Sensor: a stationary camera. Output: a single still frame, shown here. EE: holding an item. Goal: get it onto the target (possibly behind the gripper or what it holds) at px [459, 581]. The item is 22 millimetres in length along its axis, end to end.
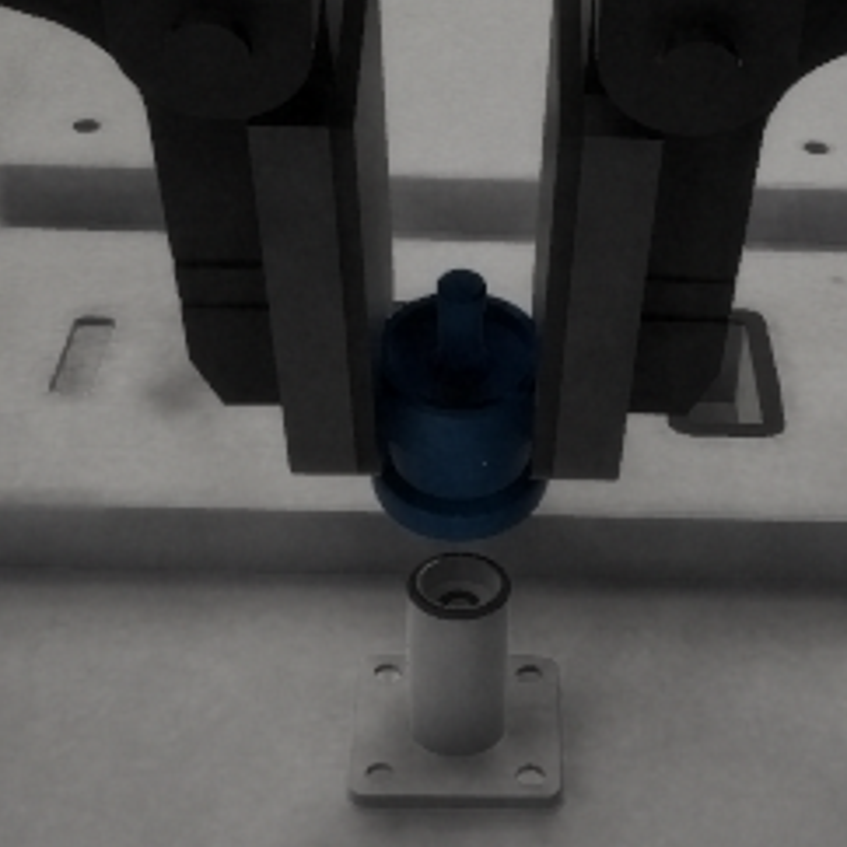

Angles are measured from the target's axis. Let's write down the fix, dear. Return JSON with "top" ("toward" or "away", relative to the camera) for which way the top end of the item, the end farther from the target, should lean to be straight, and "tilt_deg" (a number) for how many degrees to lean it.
{"top": "away", "tilt_deg": 14}

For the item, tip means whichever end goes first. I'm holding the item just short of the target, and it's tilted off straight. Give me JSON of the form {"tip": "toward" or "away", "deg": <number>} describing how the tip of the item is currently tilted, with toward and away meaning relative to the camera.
{"tip": "away", "deg": 14}

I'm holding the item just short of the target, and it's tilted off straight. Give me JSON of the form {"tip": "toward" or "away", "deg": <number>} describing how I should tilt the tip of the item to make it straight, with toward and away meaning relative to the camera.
{"tip": "toward", "deg": 14}

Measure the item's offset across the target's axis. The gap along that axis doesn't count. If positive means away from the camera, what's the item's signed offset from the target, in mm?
+6 mm
